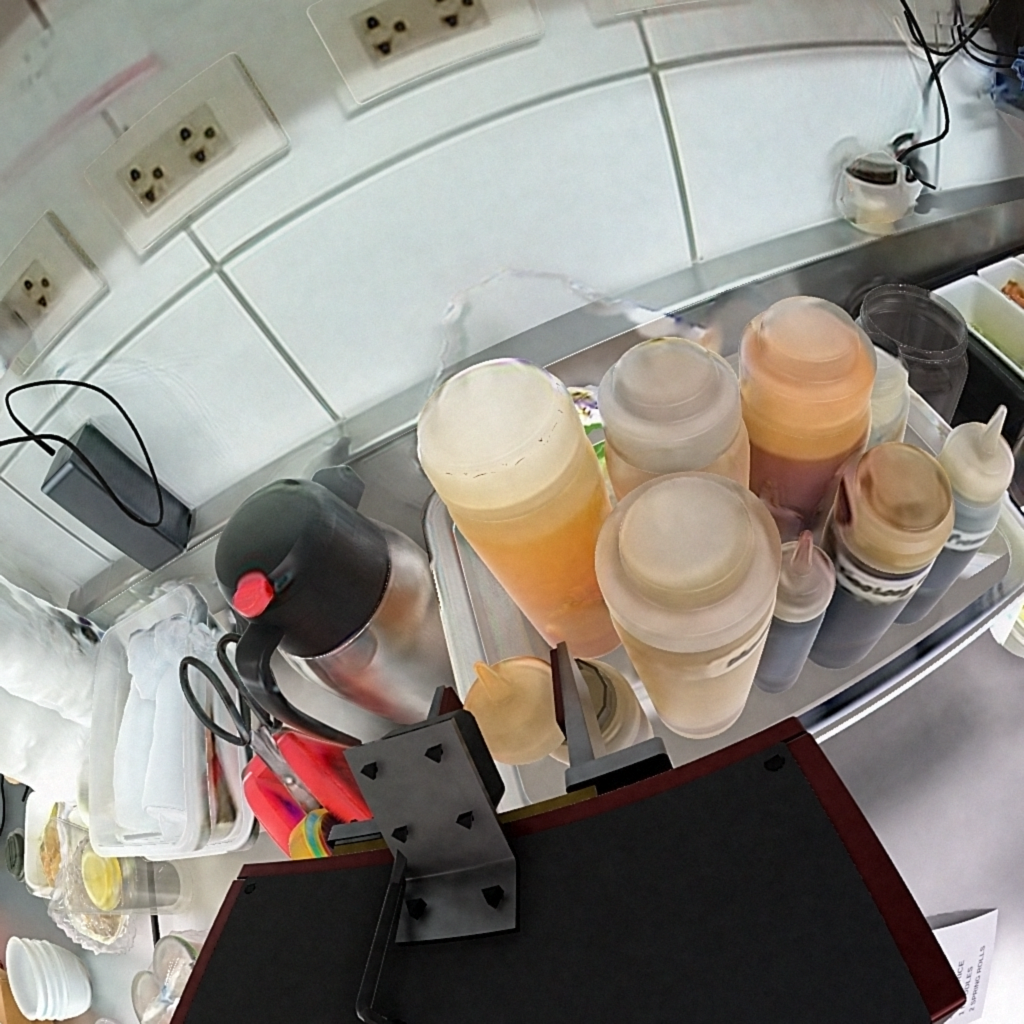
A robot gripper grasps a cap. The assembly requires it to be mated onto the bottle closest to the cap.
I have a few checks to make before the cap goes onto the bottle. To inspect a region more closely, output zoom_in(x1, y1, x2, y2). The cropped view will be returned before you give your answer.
zoom_in(460, 590, 740, 870)
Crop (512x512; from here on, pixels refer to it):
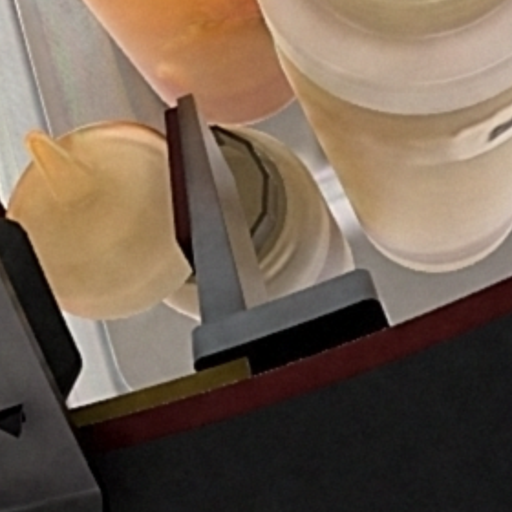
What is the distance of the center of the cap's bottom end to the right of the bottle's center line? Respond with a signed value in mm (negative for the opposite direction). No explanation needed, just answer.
-11.0
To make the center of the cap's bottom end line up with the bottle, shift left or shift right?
Right
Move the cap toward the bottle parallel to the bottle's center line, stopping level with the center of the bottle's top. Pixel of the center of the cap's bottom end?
(151, 252)
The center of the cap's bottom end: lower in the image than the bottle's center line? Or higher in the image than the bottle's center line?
Lower
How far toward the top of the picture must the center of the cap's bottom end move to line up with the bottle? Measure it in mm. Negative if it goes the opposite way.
13.4
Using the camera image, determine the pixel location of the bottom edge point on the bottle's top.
(197, 268)
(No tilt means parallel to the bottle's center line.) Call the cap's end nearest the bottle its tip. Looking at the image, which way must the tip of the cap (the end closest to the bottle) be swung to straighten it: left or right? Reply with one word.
left
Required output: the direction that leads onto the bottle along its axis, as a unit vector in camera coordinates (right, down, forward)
[0.34, 0.55, 0.77]
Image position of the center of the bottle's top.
(194, 194)
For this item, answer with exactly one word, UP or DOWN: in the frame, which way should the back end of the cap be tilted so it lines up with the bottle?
DOWN
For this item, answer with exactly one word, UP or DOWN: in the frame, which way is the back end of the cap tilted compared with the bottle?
UP
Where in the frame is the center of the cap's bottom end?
(119, 232)
